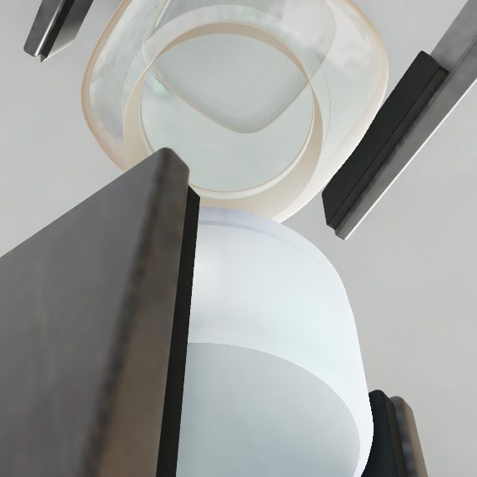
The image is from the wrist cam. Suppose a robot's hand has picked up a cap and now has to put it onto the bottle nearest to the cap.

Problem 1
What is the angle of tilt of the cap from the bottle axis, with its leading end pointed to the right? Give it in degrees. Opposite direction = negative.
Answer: -4

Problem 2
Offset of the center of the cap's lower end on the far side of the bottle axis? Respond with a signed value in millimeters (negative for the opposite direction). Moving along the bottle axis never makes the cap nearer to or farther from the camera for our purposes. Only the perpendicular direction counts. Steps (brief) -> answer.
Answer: Leading end at (203, 326), bottle at (222, 136)
Gap along the axis ≈ 35.5 mm
Pushed straight on, it lands at (215, 233)
Its miss has a component of 97.2 px further from the camera
Scale that way ≈ 5.73 px/mm
Offset = 97.2 / 5.73 = 17.0 mm
=> 17.0

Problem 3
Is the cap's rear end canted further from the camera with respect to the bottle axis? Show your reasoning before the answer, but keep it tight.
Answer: If it were straight, the cap would be seen about 27° from end-on
It's seen about 43° from end-on
Its rear end leans 43 - 27 = 16° further from the camera, so its leading end points nearer to the camera
=> yes

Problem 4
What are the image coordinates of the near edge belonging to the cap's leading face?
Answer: (223, 207)

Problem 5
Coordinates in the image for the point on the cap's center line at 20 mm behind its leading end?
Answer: (200, 452)

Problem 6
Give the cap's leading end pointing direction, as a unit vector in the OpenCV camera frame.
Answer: [0.02, -0.61, 0.79]

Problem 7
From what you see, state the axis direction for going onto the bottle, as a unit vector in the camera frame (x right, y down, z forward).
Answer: [0.06, -0.36, 0.93]

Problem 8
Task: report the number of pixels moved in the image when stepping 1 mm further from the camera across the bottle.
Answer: 6.0

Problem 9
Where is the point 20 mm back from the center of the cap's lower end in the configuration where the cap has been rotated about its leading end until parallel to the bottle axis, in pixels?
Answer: (193, 412)
